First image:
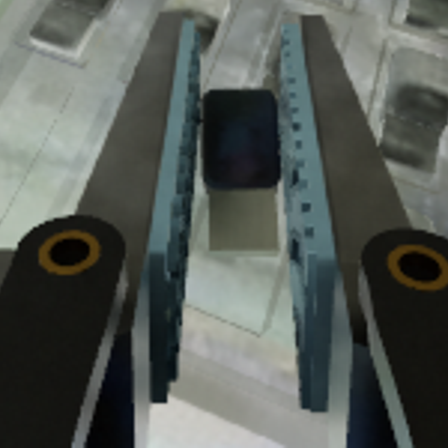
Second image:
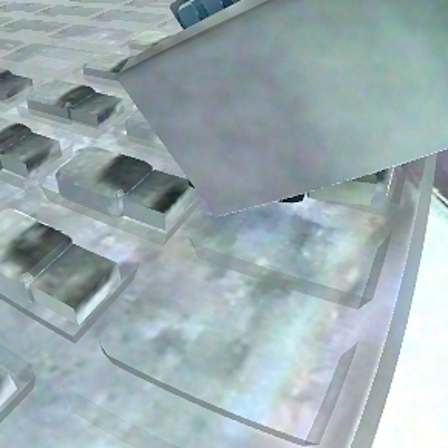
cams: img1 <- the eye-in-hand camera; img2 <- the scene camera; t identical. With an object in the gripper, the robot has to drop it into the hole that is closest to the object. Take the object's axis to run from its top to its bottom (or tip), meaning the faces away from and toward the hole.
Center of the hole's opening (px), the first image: (244, 227)
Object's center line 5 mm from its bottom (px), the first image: (241, 166)
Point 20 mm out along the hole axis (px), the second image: (303, 141)
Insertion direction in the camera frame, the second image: [0.04, 0.88, 0.47]

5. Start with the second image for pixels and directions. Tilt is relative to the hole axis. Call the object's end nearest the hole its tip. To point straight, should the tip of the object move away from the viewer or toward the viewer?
toward

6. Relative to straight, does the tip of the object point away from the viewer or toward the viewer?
away

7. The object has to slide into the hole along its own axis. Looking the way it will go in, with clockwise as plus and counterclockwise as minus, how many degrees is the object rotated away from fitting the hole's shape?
-20.4°

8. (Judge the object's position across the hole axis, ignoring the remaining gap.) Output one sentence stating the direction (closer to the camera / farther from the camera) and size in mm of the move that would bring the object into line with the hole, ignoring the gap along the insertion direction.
Move it 1.9 mm farther from the camera.

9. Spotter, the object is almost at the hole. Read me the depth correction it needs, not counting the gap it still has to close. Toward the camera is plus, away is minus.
-1.9 mm
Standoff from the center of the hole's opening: 14.1 mm
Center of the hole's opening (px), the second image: (293, 235)
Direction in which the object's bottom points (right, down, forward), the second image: [-0.05, 0.83, 0.56]
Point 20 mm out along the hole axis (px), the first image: (253, 181)
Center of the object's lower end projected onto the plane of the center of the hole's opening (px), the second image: (272, 240)
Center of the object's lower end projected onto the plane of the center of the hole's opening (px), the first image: (235, 207)

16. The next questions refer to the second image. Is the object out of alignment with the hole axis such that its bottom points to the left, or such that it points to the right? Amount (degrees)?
Left, 6.7°
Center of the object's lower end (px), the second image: (277, 176)

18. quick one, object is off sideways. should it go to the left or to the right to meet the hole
to the right

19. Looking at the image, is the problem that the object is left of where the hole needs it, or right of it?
It's left of it.
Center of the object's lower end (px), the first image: (240, 175)

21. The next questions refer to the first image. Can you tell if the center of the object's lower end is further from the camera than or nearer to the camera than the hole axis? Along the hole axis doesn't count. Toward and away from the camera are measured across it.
Further

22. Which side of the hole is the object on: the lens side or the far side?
the far side
